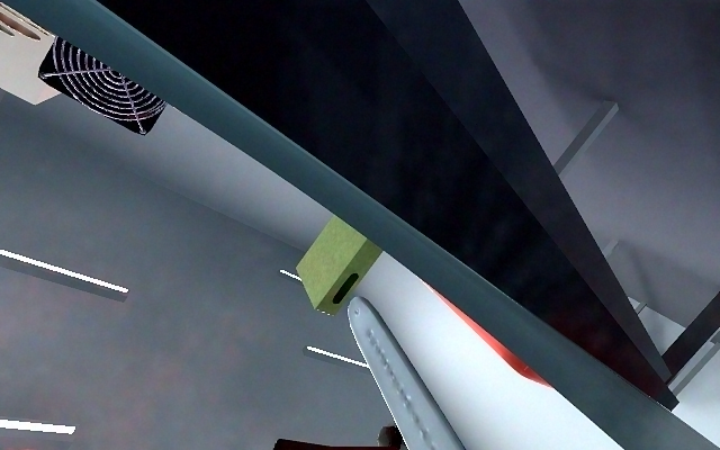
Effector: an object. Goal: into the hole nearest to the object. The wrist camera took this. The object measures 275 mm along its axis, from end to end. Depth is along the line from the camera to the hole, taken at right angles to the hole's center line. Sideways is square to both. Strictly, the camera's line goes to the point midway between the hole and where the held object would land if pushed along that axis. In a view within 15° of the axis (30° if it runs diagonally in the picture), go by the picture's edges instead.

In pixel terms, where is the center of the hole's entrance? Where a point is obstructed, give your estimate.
(345, 288)
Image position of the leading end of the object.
(352, 301)
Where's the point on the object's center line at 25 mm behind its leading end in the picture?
(368, 329)
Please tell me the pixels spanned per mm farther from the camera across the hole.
1.2
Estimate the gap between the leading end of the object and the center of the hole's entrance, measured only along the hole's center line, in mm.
18
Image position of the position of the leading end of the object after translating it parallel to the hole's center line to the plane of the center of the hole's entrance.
(341, 284)
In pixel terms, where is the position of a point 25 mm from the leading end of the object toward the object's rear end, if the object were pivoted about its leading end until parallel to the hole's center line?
(370, 329)
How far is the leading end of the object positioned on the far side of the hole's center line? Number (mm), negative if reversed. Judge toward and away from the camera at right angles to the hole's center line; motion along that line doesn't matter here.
-4
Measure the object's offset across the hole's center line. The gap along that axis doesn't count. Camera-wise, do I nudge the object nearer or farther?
farther
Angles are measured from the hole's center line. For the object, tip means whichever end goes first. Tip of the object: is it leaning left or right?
Right.
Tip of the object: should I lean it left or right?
Left.
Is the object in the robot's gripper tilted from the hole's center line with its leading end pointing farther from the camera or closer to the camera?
farther
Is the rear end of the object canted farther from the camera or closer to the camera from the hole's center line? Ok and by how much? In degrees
3 degrees closer
